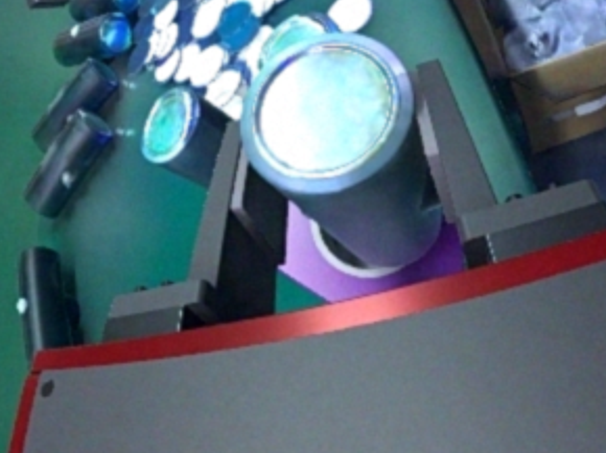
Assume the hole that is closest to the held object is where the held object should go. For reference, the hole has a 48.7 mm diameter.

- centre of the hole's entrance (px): [368, 217]
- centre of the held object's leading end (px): [390, 217]
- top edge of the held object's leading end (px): [391, 168]
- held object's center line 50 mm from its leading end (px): [368, 181]
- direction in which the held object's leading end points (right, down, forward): [0.13, 0.36, 0.92]

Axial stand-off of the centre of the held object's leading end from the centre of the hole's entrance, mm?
Can't tell exactly from nearly end-on: about 0 to 20 mm. A look from the side would settle it.
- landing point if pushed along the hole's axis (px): [391, 218]

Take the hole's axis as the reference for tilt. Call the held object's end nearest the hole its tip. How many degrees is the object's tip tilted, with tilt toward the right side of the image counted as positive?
4°

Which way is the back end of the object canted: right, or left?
It's canted left.

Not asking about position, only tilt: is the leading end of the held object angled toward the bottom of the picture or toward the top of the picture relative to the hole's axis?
down
